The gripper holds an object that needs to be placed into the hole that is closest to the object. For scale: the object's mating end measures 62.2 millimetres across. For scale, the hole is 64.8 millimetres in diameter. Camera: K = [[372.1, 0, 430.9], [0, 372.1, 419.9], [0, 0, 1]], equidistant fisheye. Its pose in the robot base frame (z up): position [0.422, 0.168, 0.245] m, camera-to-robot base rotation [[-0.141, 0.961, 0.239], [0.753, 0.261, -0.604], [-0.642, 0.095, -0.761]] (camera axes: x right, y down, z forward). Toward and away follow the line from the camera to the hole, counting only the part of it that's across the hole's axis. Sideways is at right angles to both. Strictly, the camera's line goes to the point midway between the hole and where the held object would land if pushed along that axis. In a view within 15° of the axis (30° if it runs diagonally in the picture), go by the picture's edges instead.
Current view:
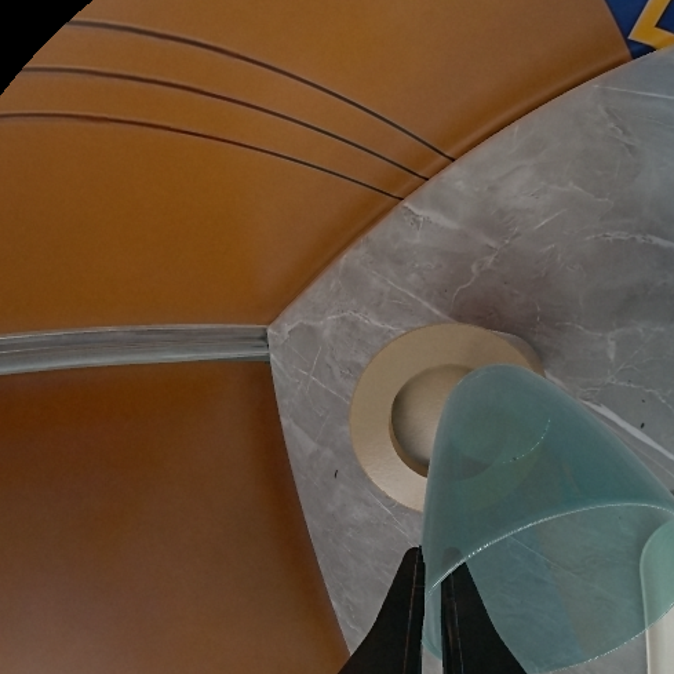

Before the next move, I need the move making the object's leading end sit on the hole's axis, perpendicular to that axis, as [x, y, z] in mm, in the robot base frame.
[10.9, -16.8, 14.8]
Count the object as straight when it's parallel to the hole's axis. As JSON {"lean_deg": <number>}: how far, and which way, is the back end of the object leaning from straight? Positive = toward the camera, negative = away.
{"lean_deg": -11.7}
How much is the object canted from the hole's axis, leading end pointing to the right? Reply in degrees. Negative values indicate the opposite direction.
+6.3
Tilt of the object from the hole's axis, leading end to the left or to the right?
right
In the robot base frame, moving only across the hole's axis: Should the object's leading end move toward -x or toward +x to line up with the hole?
+x
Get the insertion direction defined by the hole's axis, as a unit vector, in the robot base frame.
[0.00, -0.66, -0.75]
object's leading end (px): [498, 415]
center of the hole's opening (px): [449, 425]
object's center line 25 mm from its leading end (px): [508, 441]
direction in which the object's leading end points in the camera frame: [-0.02, -0.46, 0.89]
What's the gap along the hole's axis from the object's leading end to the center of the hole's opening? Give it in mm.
Hard to tell at this size: probably 0 to 20 mm. A closer look would settle it.
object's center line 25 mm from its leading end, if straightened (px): [509, 428]
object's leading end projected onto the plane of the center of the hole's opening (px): [494, 411]
